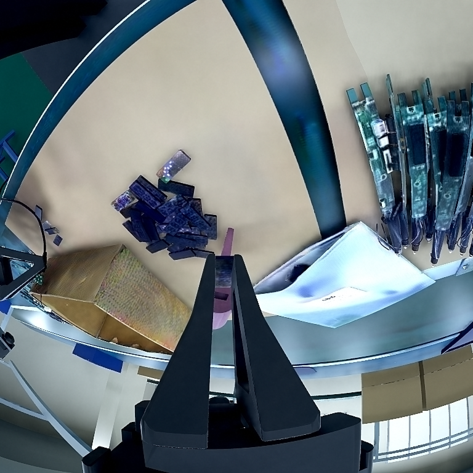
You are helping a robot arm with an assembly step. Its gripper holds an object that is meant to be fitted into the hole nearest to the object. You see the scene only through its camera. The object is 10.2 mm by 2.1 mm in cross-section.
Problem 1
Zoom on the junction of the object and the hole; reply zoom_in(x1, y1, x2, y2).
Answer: zoom_in(180, 240, 280, 340)
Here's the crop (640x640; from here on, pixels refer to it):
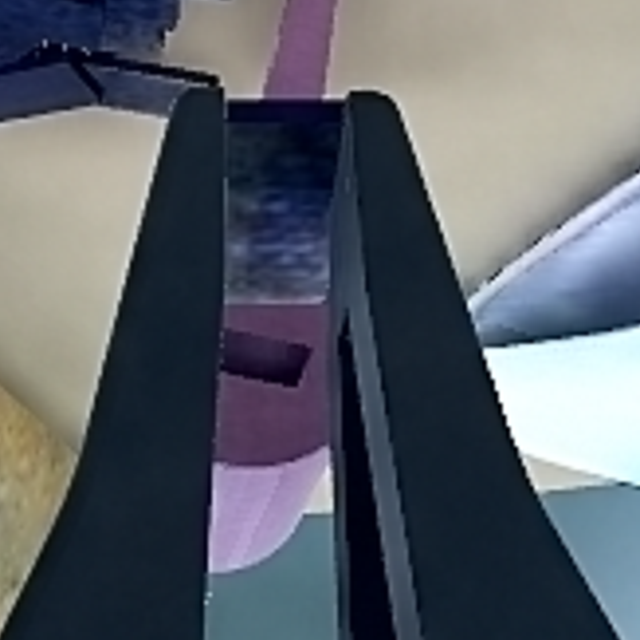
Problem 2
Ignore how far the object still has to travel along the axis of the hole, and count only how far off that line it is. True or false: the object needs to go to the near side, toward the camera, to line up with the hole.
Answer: False
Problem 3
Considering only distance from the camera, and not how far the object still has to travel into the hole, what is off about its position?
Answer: It is too close to the camera
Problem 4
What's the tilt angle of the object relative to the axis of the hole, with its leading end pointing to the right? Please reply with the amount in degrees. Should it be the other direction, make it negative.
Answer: 6
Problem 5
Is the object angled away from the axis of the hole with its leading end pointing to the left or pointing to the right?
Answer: Right
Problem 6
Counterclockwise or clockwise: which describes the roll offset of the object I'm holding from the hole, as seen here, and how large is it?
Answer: Counterclockwise, 12°.
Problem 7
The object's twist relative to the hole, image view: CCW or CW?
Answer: CCW
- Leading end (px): (267, 293)
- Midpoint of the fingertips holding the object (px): (280, 121)
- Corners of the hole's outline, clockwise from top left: (189, 320), (313, 347), (306, 390), (180, 363)
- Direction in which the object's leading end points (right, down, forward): [-0.10, 0.65, 0.75]
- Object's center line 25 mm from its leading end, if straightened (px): (318, 138)
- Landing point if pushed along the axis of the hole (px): (233, 394)
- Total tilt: 6°
